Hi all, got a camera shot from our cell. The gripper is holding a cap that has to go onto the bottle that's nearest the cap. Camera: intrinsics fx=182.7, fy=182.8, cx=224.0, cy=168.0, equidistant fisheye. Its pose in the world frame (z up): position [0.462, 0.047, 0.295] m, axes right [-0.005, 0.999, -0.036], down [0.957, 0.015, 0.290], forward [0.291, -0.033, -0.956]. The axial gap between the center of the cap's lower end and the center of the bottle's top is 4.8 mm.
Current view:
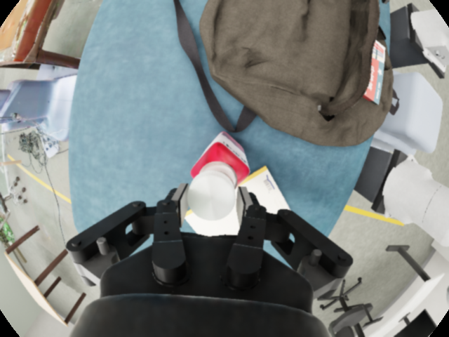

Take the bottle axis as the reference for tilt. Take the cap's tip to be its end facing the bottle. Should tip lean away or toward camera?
toward
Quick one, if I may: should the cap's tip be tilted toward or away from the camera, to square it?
Toward
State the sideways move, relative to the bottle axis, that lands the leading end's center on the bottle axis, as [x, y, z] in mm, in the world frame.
[-1.8, 3.1, 0.0]
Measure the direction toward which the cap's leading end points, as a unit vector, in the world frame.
[0.09, -0.06, -0.99]
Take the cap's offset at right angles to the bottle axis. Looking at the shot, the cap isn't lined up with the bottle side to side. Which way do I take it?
Right
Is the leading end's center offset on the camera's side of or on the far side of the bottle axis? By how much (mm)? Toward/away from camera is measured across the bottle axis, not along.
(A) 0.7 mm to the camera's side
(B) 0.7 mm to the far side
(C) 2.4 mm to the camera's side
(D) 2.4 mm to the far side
D
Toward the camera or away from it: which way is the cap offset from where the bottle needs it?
Away
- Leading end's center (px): (212, 192)
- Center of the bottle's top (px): (215, 188)
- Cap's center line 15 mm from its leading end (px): (211, 198)
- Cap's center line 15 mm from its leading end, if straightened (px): (210, 199)
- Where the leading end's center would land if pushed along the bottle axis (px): (212, 190)
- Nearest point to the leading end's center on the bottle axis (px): (215, 190)
